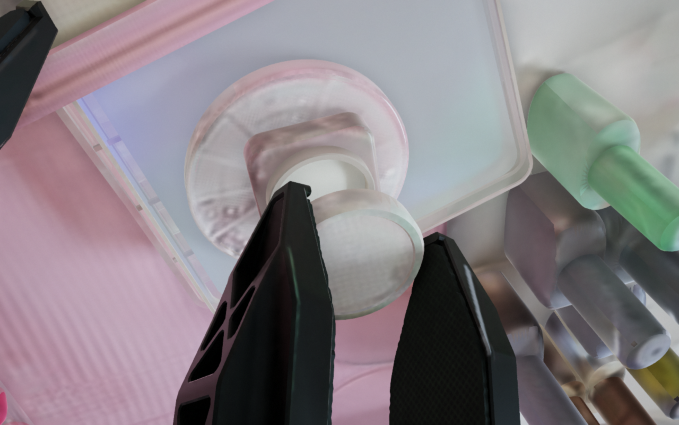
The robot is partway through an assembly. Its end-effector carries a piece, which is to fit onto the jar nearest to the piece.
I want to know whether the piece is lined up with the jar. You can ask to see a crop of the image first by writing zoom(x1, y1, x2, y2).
zoom(220, 100, 490, 370)
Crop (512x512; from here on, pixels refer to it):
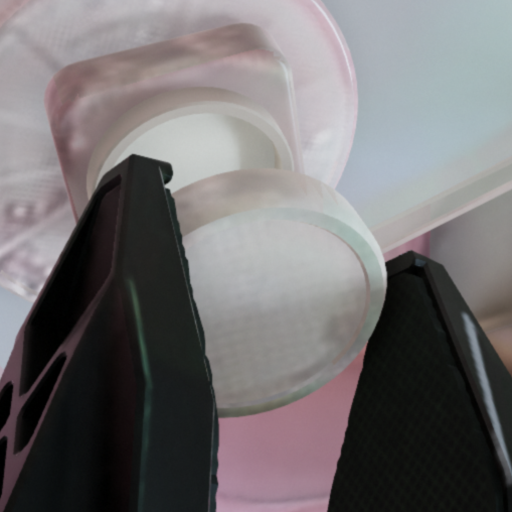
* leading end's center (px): [237, 282]
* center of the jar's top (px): [196, 188]
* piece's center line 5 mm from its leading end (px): [250, 310]
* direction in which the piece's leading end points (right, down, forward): [-0.28, -0.55, 0.79]
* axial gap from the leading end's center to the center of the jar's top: 21.1 mm
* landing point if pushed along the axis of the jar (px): [188, 177]
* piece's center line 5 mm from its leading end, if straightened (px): [250, 310]
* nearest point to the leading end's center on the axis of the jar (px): [245, 293]
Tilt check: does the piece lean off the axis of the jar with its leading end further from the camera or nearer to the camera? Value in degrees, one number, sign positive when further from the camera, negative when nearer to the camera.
+1
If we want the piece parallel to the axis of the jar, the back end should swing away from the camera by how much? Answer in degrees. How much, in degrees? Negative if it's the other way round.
+1
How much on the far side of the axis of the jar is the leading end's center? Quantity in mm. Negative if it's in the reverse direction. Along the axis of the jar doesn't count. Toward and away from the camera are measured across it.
-2.1
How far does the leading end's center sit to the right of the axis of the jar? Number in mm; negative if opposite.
-0.3
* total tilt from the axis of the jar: 1°
